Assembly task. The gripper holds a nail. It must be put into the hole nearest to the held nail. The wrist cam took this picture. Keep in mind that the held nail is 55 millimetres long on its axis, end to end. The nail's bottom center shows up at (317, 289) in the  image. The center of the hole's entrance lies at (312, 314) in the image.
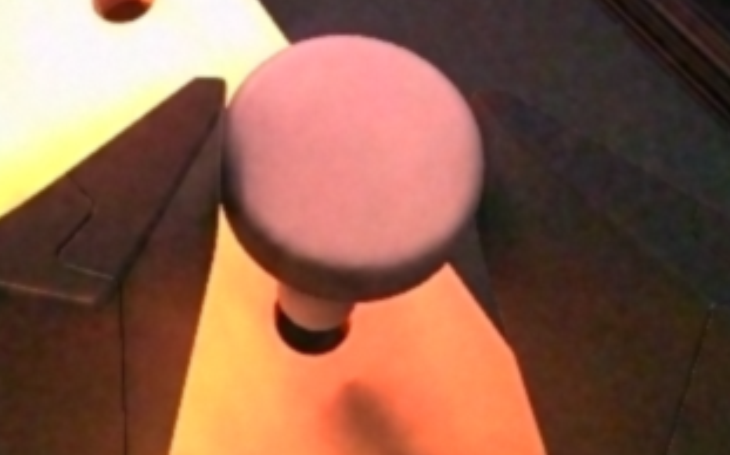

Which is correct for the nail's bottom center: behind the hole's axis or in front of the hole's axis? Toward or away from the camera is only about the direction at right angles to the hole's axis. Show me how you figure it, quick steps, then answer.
Bottom at (317, 289), hole at (312, 314)
Gap along the axis ≈ 27.2 mm
Pushed straight in, it lands at (316, 333)
Its miss has a component of 19.4 px toward the viewer
Scale that way ≈ 5.12 px/mm
Offset = 19.4 / 5.12 = 3.8 mm
Answer: In front
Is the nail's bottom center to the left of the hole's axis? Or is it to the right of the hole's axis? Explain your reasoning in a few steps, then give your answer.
Bottom at (317, 289), hole at (312, 314)
Gap along the axis ≈ 27.2 mm
Pushed straight in, it lands at (316, 333)
Its miss has a component of 3.8 px to the right
Scale that way ≈ 4.99 px/mm
Offset = 3.8 / 4.99 = 0.8 mm
Answer: Right
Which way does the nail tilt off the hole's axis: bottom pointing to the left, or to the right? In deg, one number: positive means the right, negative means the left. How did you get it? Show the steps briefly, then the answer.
Bottom at (317, 289)
50 mm back along its center line: (348, 158)
If it were straight, that would be at (318, 160)
The difference has a component of 30.4 px to the right
At about 7.97 px/mm, that's 30.4 / 7.97 = 3.8 mm
Its upper end leans asin(3.8 / 50) = 4° that way, so its bottom points to the left
Answer: -4
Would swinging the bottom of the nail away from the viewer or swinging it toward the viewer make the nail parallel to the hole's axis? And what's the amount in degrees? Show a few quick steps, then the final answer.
If it were straight, the nail would be seen about 18° from end-on
It's seen about 19° from end-on
Its upper end leans 19 - 18 = 1° away from the viewer, so its bottom points toward the viewer
Answer: Away, 1°
